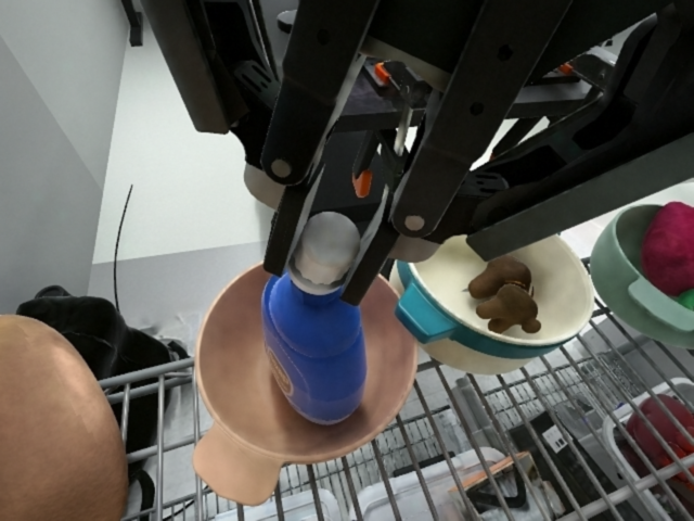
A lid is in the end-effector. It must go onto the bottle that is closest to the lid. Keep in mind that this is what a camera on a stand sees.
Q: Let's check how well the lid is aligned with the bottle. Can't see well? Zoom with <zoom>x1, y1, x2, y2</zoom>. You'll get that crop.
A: <zoom>230, 170, 390, 330</zoom>
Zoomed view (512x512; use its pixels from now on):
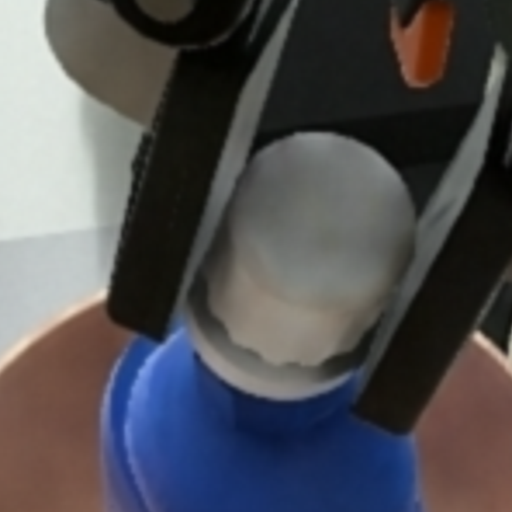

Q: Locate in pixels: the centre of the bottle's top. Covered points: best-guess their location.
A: (271, 333)

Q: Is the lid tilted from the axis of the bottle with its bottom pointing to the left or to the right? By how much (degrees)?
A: left, 10.0°

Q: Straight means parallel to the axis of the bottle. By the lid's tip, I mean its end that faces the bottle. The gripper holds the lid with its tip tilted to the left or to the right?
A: The tip is tilted to the left.

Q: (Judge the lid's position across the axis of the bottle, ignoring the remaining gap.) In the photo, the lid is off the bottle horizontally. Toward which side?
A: The right side

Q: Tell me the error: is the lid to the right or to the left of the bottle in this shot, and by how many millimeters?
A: To the right, 1.5 millimeters

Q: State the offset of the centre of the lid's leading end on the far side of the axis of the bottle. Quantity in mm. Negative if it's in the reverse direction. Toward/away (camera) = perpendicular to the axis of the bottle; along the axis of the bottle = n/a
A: -0.8

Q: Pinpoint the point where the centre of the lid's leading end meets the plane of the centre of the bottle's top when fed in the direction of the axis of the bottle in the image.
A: (283, 338)

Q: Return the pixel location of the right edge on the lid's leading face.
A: (382, 305)

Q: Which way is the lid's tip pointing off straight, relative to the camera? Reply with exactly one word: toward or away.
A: away

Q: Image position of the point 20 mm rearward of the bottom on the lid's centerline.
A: (318, 235)

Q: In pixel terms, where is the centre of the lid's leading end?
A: (283, 300)
